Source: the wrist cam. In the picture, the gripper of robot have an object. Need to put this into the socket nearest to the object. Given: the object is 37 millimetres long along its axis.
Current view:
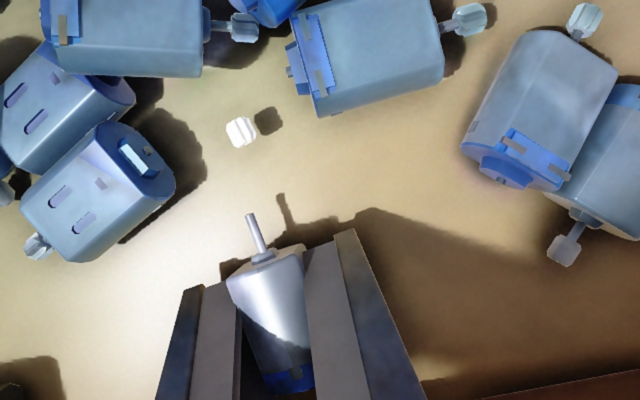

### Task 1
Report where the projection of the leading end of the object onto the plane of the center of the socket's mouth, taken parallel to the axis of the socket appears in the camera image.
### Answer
[219, 156]

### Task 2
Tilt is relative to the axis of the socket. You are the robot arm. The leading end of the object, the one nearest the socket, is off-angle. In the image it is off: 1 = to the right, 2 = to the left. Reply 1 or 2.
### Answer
1

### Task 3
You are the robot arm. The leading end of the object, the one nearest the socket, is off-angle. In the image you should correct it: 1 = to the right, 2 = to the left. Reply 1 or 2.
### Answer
2

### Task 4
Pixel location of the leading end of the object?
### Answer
[248, 213]

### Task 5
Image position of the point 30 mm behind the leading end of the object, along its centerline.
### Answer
[302, 352]

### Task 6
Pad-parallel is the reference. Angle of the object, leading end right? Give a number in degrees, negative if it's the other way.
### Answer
-0.2

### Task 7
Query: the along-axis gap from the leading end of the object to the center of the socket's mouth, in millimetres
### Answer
12.6 mm

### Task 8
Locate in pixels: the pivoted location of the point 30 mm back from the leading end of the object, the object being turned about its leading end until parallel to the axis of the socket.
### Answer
[317, 346]

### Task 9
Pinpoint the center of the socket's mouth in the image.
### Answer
[247, 143]
